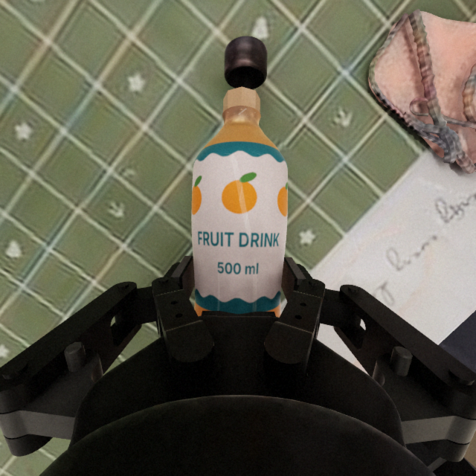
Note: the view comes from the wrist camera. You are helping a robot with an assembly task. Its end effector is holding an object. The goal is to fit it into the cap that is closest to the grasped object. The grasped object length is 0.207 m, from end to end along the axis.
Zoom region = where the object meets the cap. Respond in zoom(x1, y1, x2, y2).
zoom(140, 0, 400, 260)
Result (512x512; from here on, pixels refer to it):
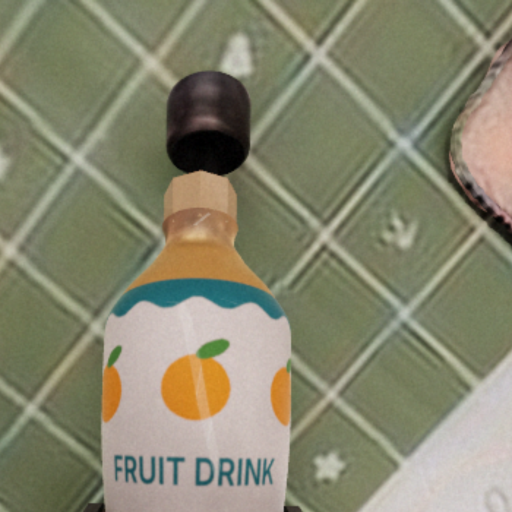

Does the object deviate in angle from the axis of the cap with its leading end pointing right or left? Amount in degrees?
0°

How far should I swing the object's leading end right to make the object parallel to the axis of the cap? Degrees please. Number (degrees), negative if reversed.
0

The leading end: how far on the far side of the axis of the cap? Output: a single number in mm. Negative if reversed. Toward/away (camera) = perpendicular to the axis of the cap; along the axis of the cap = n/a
-9

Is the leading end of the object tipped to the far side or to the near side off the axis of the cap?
Far side
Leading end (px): (200, 194)
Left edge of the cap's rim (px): (171, 155)
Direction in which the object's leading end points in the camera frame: [0.02, -1.00, -0.04]
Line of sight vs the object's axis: 59°
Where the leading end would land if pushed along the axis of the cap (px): (201, 139)
